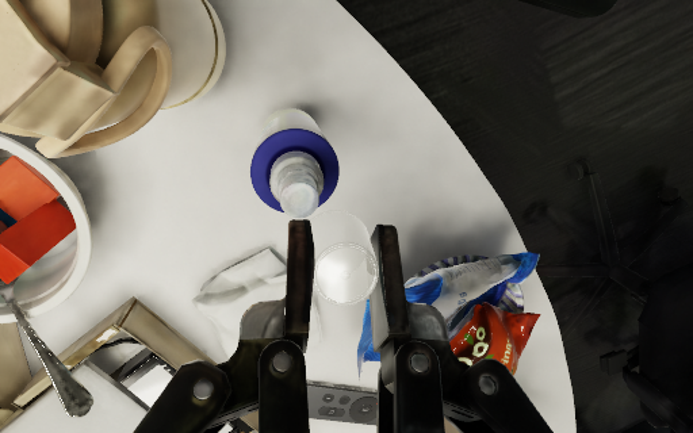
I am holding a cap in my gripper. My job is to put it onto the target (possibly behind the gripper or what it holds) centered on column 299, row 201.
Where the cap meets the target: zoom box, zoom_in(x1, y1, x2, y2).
zoom_in(190, 130, 400, 340)
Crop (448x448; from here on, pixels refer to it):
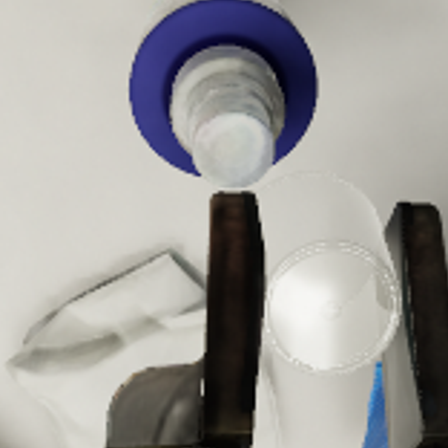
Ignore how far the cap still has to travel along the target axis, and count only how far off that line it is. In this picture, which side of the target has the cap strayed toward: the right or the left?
It has strayed toward the right.
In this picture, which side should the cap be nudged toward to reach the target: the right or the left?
It should be nudged toward the left.
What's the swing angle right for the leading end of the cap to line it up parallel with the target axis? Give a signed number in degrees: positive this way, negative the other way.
0
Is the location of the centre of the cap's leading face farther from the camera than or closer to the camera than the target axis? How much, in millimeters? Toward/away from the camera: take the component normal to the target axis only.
9.9 mm farther
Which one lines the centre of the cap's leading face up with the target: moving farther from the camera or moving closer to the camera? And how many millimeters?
9.9 mm closer
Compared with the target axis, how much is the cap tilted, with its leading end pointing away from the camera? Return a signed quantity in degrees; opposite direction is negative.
8
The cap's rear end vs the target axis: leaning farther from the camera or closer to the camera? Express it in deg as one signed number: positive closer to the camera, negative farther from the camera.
8
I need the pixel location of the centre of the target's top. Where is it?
(234, 152)
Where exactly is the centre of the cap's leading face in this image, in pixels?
(308, 244)
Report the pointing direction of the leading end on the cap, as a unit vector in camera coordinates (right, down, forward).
[-0.13, -0.21, 0.97]
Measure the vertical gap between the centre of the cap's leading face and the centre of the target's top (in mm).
32.8
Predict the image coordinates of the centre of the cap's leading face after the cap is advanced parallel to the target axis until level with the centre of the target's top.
(288, 183)
